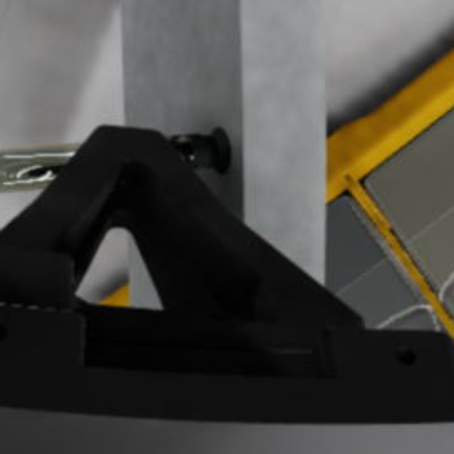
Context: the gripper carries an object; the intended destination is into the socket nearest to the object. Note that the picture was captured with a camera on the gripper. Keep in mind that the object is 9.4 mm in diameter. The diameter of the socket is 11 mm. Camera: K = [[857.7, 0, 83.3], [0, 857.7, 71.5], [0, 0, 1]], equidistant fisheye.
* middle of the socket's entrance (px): x=220, y=150
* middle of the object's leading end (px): x=213, y=151
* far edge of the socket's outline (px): x=209, y=151
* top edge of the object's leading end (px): x=211, y=134
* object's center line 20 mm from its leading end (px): x=130, y=159
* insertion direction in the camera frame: [0.95, -0.05, 0.30]
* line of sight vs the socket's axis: 64.0°
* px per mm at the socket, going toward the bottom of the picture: 4.4
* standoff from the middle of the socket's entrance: 1 mm
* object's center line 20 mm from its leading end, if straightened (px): x=131, y=159
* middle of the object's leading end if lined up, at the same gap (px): x=217, y=151
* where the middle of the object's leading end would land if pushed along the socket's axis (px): x=215, y=151
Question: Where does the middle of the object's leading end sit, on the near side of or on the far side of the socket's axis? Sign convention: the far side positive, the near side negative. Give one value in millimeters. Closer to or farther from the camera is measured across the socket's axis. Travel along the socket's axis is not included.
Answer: +2
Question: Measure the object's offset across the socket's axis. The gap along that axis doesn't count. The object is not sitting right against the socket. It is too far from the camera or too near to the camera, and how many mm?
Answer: Too far from the camera, by 2 mm.
